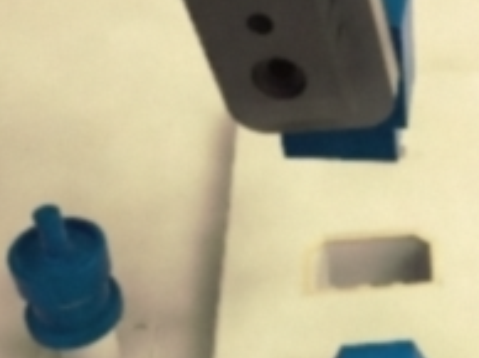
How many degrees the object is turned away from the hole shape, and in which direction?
10° clockwise
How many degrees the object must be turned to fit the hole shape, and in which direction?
10° counterclockwise
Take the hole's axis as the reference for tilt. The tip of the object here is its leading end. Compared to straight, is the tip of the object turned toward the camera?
No
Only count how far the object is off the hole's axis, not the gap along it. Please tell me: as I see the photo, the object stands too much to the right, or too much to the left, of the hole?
Too much to the left
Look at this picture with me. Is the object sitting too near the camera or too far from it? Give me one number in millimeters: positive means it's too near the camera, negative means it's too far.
+2 mm
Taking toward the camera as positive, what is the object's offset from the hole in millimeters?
2 mm
